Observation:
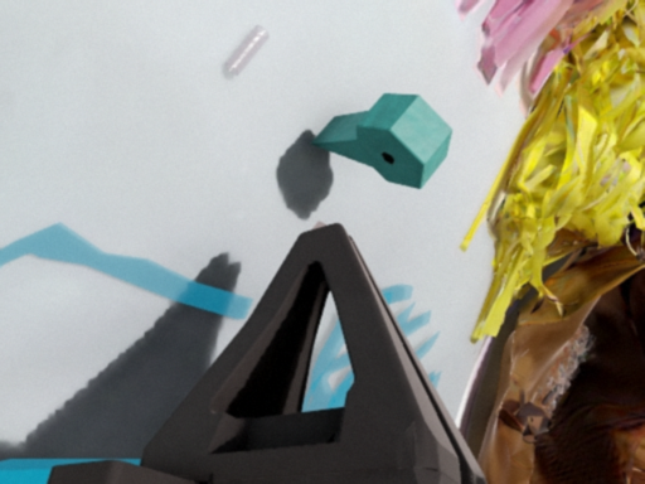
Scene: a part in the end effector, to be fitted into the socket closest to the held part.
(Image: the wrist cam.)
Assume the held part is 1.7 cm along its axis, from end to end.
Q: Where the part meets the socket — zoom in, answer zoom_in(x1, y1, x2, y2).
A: zoom_in(290, 100, 430, 240)
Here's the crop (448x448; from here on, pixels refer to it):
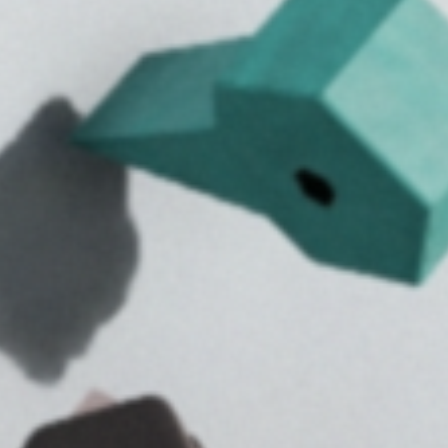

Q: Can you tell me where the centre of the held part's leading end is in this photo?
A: [106, 402]

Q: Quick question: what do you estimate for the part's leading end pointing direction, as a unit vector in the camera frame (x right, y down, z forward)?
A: [0.48, -0.82, 0.32]

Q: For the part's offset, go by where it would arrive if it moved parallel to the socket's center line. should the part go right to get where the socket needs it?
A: yes

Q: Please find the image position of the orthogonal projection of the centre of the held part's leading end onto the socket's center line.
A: [124, 418]

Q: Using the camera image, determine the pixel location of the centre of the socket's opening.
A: [316, 188]

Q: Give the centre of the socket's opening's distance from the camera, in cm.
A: 17.1 cm

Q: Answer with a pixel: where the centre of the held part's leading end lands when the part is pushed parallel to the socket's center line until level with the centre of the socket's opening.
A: [299, 172]
